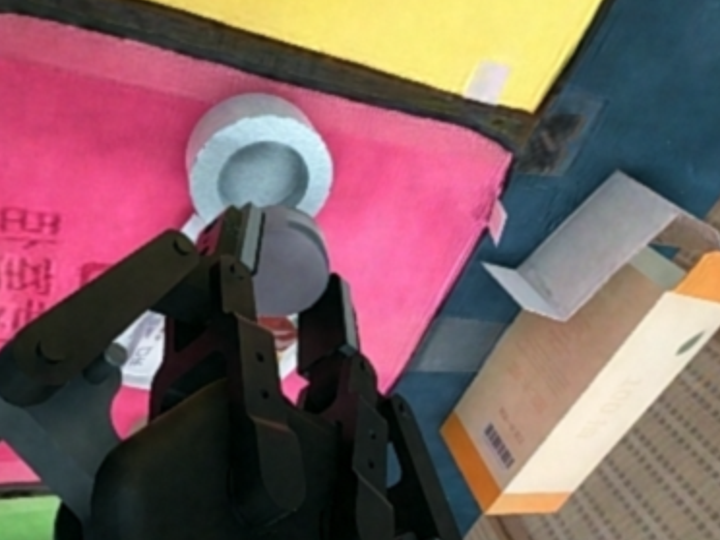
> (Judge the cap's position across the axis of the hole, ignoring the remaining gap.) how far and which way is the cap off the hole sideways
4.8 mm left
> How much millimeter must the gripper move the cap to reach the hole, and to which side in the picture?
4.8 mm to the right
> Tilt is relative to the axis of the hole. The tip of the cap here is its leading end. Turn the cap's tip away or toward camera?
toward
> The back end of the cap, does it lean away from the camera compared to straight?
No
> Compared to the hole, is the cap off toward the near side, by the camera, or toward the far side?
Toward the far side, 12.1 mm.
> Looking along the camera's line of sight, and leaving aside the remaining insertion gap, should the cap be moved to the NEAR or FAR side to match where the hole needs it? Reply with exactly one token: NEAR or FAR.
NEAR
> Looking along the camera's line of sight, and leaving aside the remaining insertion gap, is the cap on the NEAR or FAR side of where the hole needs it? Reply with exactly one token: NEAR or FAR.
FAR
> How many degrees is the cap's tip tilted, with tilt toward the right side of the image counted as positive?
8°
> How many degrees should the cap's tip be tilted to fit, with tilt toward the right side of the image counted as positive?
-8°
